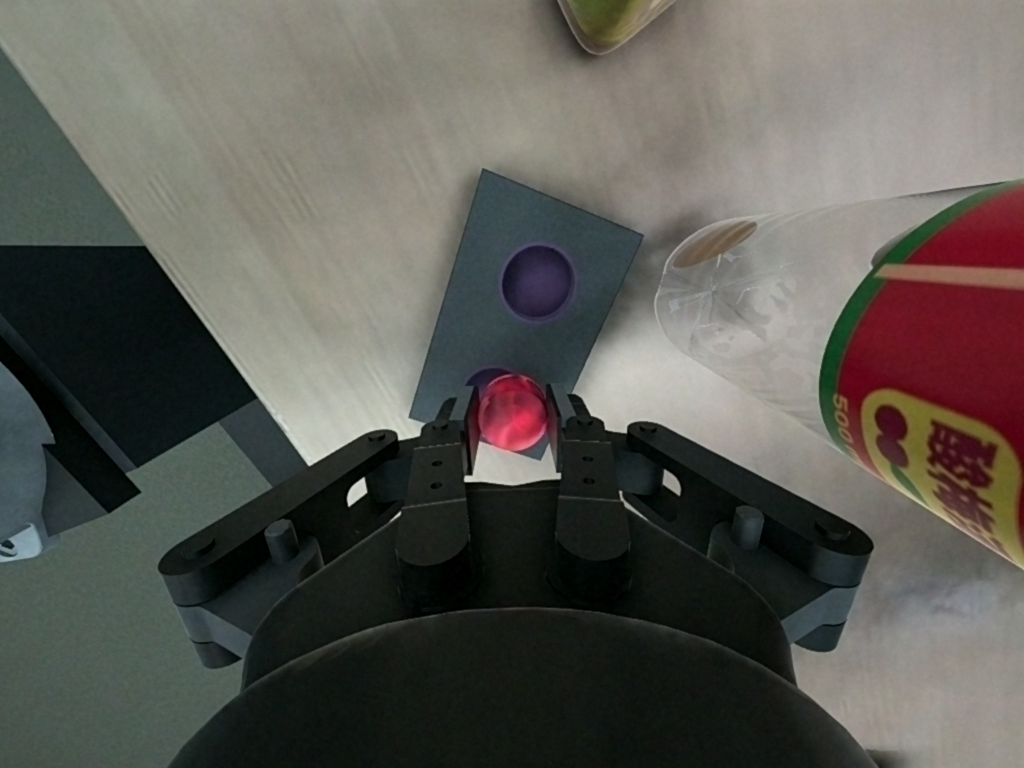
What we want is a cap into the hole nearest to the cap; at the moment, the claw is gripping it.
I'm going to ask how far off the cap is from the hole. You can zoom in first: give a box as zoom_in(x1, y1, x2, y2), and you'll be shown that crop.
zoom_in(410, 300, 600, 490)
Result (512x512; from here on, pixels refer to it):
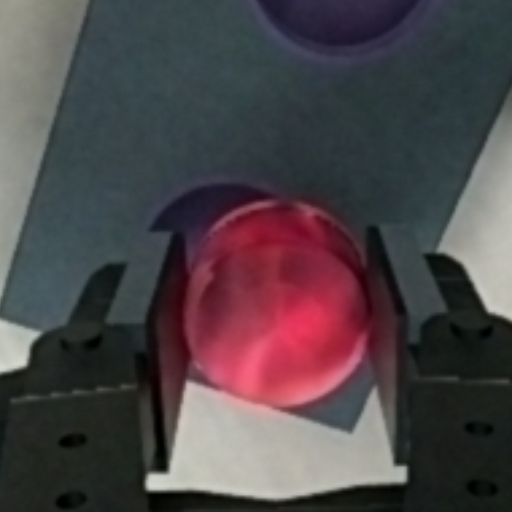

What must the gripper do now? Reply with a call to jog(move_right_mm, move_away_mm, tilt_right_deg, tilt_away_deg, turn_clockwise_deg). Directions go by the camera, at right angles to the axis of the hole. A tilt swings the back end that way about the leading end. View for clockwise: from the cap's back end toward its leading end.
jog(-9.2, 5.2, 0, 0, 0)
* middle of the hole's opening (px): (227, 267)
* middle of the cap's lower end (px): (277, 284)
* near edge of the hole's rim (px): (233, 183)
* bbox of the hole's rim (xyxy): [140, 183, 314, 345]
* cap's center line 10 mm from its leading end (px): (277, 309)
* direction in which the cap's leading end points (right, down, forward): [0.01, -0.35, 0.94]
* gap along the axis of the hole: 18.1 mm
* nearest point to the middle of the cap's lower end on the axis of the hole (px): (222, 307)
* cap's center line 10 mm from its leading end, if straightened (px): (277, 309)
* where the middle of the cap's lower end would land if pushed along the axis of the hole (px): (278, 245)
